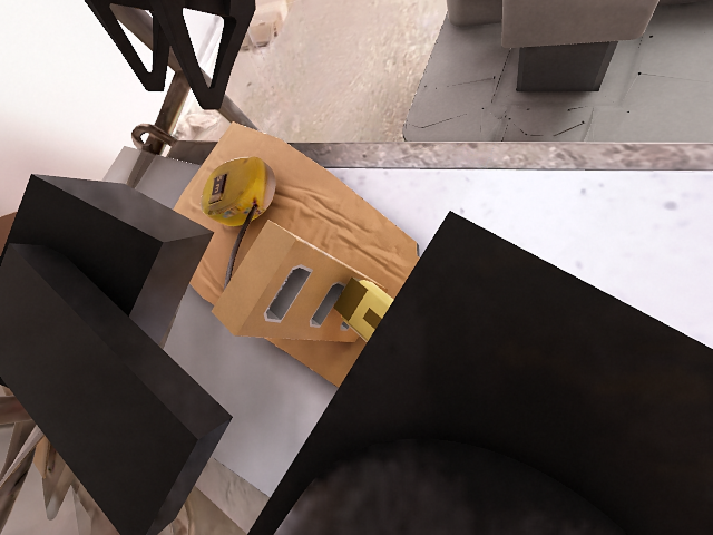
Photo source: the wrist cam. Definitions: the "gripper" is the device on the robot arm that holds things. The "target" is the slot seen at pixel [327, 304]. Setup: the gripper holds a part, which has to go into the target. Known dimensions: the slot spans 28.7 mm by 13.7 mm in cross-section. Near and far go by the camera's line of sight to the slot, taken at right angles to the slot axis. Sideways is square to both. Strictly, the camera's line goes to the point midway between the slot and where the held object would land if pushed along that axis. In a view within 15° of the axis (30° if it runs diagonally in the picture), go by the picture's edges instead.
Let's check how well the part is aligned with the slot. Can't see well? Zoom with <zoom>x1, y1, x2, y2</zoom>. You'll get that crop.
<zoom>250, 250, 390, 390</zoom>
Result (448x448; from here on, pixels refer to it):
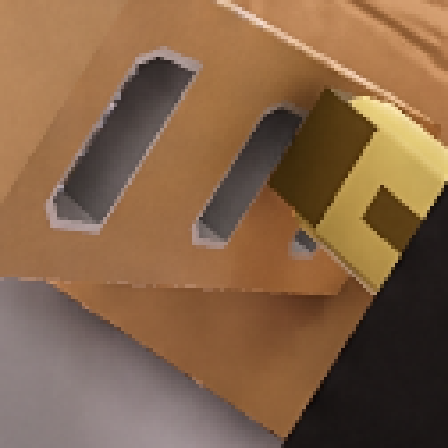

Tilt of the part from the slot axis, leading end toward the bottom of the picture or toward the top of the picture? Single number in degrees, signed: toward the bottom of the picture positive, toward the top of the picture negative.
-5

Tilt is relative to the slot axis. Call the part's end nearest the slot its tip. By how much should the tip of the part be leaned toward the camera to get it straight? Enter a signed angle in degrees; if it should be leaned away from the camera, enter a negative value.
8°

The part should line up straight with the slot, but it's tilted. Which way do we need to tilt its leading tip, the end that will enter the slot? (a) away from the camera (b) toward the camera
b

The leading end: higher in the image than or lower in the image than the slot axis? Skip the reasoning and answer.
Higher

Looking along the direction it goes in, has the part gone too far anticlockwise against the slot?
Yes

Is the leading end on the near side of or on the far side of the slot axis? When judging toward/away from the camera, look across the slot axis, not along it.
Far side

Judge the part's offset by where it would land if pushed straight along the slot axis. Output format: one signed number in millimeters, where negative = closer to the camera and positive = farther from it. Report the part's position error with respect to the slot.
6.0
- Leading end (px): (316,140)
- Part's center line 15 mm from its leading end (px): (366,184)
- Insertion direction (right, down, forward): [-0.74, -0.47, 0.48]
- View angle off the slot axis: 61°
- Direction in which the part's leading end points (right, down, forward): [-0.63, -0.48, 0.61]
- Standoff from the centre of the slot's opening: 4.3 mm
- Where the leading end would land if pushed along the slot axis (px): (300,129)
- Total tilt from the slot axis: 10°
